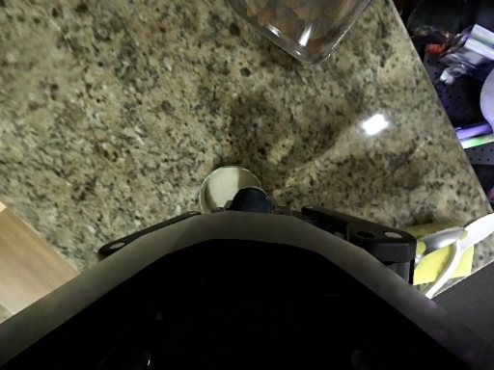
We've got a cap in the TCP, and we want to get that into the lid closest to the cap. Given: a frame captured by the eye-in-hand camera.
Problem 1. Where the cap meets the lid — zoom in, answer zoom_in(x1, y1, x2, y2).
zoom_in(190, 100, 370, 280)
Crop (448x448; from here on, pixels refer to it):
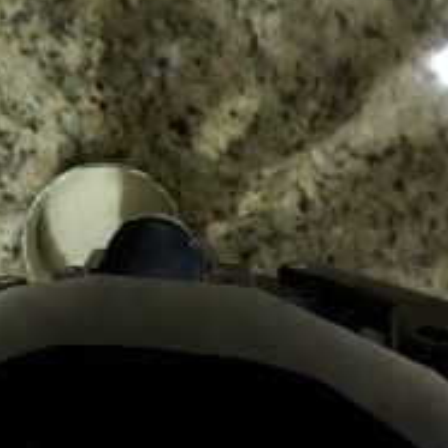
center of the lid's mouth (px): (104, 244)
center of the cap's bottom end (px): (152, 256)
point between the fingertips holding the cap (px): (153, 268)
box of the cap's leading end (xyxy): [107, 212, 197, 299]
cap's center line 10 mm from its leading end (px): (152, 263)
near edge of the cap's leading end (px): (155, 212)
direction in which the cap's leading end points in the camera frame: [0.05, -0.14, 0.99]
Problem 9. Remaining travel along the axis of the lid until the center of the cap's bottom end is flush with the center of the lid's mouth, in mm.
Hard to tell at this size: probably 0 to 10 mm. A closer look would settle it.
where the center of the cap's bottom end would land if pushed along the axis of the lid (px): (152, 254)
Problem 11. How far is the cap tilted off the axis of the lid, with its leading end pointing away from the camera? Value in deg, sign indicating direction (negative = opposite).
1
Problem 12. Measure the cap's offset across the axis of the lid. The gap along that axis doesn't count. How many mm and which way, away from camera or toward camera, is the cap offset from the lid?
3 mm away from the camera.
